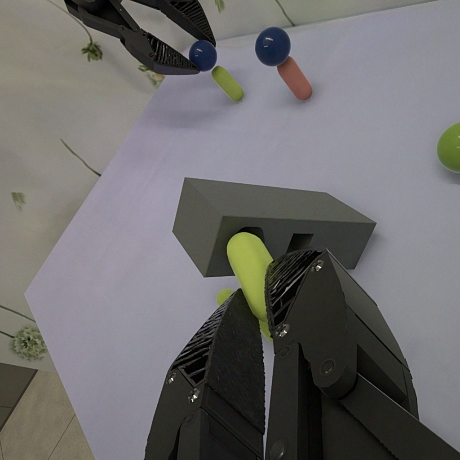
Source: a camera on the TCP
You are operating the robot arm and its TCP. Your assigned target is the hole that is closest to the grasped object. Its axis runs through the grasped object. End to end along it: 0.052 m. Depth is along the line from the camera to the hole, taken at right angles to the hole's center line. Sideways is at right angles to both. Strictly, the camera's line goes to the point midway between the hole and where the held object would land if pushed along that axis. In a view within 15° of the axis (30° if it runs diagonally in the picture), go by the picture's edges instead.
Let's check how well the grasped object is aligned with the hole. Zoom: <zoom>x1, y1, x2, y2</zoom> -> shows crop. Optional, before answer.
<zoom>160, 160, 300, 300</zoom>
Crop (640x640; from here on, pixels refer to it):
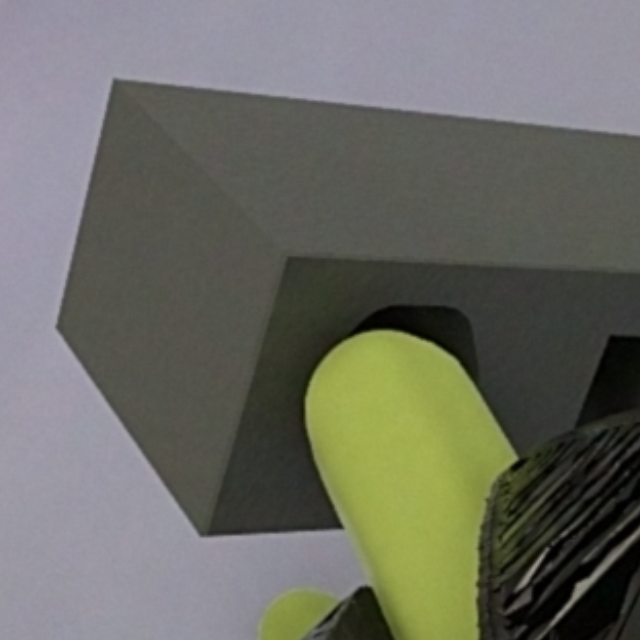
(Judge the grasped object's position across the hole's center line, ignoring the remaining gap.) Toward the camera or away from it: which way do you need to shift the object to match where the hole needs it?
Away
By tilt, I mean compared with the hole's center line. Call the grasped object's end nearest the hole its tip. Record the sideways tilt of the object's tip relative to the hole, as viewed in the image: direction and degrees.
Right, 10.8°
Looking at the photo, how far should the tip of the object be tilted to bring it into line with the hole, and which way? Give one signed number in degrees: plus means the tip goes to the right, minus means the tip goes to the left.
-10.8°
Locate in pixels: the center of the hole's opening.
(394, 390)
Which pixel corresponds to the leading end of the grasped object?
(366, 374)
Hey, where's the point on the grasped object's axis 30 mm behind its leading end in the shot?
(456, 546)
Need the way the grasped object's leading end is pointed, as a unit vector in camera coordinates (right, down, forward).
[-0.29, -0.58, 0.76]
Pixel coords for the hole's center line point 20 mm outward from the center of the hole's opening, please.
(479, 479)
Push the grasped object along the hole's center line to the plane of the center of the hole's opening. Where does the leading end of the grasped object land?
(354, 361)
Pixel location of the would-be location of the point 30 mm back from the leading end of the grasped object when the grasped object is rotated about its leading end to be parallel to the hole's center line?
(501, 516)
